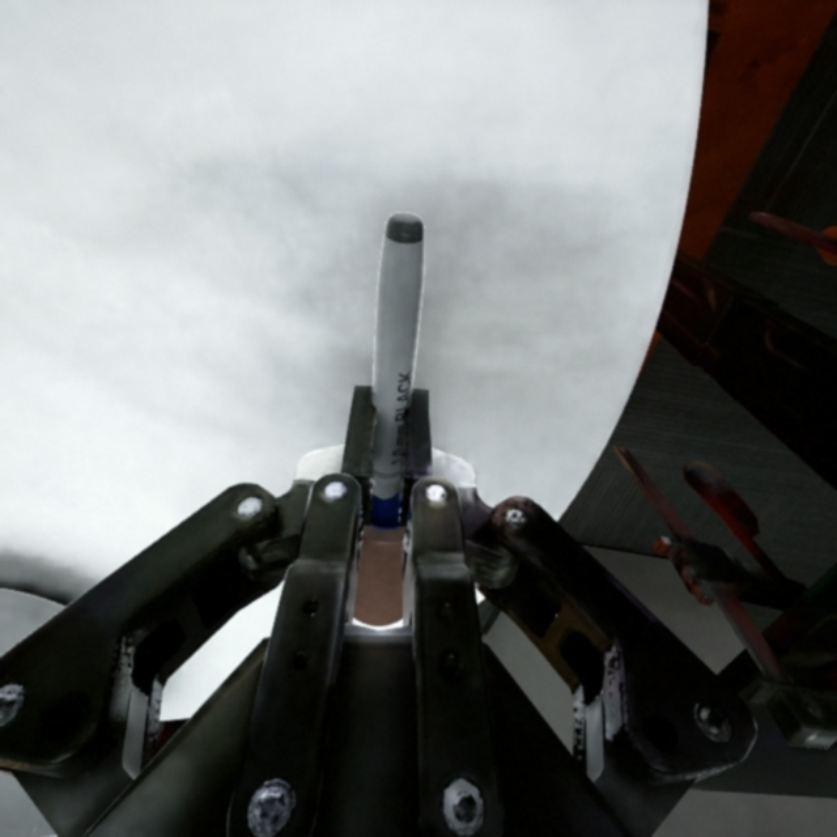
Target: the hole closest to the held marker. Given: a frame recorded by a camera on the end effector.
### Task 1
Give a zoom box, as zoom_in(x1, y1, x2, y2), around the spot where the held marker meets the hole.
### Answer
zoom_in(290, 410, 470, 590)
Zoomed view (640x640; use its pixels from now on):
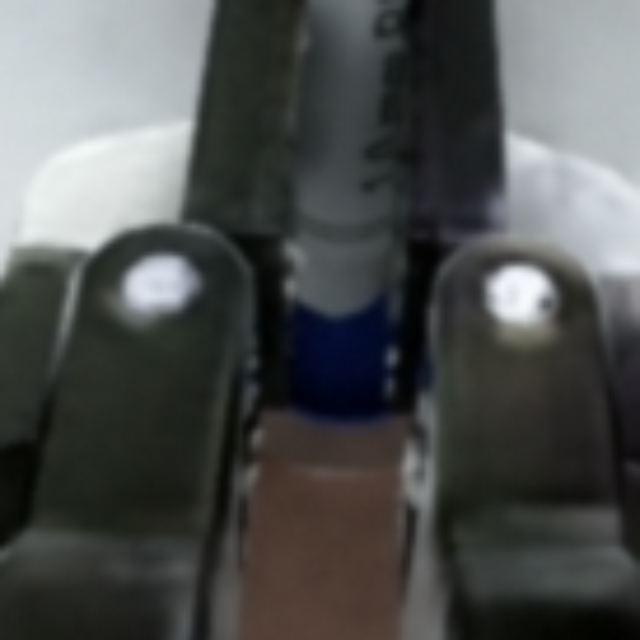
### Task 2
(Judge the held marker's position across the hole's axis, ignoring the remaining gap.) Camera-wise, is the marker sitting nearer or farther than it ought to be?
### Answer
farther
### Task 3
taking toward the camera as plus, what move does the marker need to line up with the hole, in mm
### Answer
+3.3 mm
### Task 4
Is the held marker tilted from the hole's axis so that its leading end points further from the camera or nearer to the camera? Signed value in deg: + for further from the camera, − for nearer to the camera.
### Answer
10.6
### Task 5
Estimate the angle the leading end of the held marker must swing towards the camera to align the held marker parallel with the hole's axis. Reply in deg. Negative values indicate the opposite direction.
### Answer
10.6
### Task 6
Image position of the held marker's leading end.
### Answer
(334, 313)
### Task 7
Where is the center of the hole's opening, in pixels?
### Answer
(344, 351)
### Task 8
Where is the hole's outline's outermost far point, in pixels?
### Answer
(350, 289)
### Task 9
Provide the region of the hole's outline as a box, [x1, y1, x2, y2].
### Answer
[255, 289, 433, 418]
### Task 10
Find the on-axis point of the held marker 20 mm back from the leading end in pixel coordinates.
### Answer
(343, 190)
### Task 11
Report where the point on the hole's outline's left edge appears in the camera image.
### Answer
(255, 343)
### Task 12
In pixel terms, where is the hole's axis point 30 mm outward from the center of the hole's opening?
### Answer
(367, 118)
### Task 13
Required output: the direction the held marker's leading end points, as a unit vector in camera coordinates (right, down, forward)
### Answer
[-0.10, 0.70, 0.70]
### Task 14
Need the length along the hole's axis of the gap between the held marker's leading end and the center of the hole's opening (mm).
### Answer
1.9
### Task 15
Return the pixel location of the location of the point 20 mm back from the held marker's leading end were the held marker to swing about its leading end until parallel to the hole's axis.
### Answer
(347, 162)
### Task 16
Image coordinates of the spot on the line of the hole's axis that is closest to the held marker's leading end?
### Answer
(346, 338)
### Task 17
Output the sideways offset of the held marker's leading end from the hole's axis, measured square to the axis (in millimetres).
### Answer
3.7
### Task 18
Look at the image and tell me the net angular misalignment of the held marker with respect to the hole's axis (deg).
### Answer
10.6
